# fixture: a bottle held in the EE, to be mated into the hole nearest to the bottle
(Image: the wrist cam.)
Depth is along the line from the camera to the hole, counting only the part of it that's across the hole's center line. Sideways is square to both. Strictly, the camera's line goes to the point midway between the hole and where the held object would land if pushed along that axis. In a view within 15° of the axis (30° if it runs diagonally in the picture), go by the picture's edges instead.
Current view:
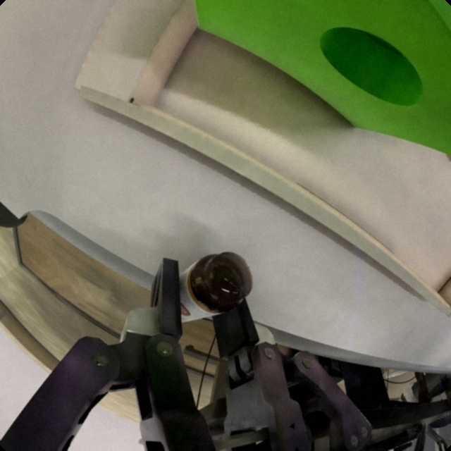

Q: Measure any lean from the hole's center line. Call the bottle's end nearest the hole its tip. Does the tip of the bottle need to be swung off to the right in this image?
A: No.

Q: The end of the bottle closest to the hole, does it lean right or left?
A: It leans right.

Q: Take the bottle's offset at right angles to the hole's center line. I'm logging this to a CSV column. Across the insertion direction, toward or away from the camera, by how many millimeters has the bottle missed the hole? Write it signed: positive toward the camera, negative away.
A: -10.6

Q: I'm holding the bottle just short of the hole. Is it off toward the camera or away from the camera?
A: It's off away from the camera.

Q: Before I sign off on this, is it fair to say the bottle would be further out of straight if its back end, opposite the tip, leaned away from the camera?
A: Yes

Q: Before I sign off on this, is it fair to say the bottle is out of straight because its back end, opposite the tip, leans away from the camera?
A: Yes
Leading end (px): (233, 275)
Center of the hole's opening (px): (370, 69)
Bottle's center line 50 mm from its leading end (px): (183, 299)
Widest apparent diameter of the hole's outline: 117 px
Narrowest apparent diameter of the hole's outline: 53 px
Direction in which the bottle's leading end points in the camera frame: [0.51, -0.46, -0.73]
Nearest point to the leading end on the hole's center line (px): (225, 293)
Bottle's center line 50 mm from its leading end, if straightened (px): (184, 340)
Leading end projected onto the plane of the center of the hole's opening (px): (357, 80)
